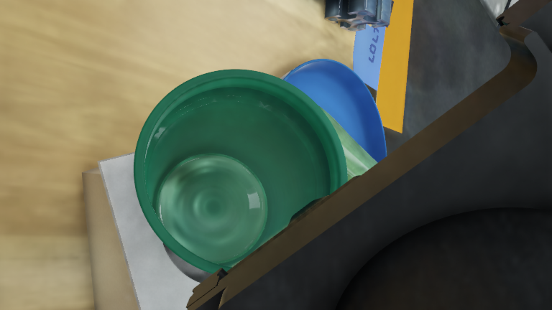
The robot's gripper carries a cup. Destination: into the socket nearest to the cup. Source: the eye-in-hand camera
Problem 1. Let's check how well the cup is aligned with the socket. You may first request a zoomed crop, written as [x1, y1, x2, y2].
[70, 60, 320, 310]
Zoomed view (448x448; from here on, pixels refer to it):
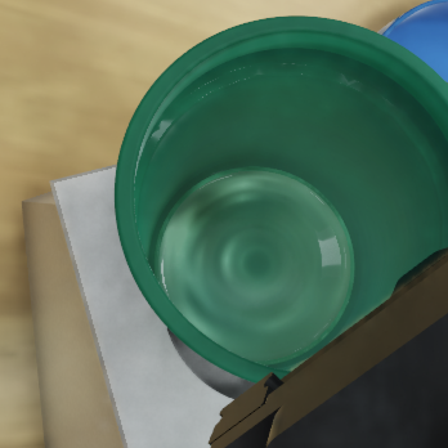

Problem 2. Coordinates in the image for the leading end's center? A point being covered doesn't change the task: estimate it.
(257, 264)

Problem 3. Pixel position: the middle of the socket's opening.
(275, 291)

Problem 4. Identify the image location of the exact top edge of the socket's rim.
(278, 183)

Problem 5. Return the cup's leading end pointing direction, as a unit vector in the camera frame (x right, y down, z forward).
[-0.26, 0.27, 0.93]

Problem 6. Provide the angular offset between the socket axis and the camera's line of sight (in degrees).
12

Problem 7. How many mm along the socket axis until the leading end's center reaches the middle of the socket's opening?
Hard to tell from nearly end-on: probably 0 to 16 mm. A side view would settle it.

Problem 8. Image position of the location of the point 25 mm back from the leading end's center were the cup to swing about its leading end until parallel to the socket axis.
(272, 249)

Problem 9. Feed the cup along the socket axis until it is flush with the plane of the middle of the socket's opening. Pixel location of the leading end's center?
(256, 264)

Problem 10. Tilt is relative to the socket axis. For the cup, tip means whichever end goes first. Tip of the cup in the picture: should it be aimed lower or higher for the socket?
higher

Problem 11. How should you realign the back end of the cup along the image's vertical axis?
Tilt it down

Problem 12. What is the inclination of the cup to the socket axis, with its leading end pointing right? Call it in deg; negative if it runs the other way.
+1

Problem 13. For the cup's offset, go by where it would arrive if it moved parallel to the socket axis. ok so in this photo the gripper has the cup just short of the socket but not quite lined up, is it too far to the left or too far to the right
too far to the left

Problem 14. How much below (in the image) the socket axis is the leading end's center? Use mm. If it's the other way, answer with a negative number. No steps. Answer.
-7.3
